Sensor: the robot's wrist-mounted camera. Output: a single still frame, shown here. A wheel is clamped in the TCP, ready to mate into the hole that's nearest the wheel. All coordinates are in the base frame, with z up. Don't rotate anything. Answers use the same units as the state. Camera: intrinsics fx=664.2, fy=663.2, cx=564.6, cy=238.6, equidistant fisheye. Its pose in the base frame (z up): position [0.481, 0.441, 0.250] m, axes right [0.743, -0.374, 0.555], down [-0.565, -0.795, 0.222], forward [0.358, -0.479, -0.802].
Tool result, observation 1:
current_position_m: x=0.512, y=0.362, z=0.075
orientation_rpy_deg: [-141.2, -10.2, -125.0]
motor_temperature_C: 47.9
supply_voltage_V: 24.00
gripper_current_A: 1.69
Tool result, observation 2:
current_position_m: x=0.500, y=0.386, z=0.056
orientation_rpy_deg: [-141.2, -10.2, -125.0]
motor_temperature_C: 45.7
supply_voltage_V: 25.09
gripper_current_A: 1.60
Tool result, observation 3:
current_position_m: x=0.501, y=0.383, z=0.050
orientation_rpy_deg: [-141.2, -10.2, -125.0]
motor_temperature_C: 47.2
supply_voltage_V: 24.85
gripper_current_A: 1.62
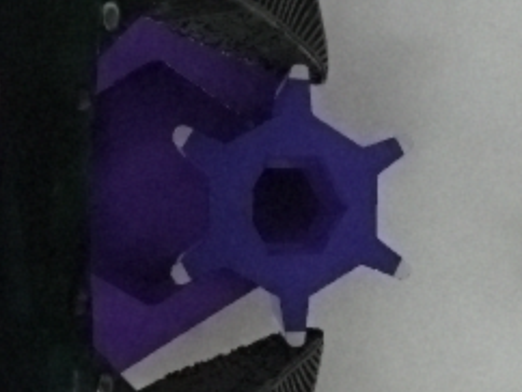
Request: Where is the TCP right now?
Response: x=0.501, y=0.383, z=0.050

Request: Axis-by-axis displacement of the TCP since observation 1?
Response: x=-0.011, y=0.021, z=-0.025

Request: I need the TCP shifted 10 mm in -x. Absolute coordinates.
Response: x=0.491, y=0.383, z=0.050
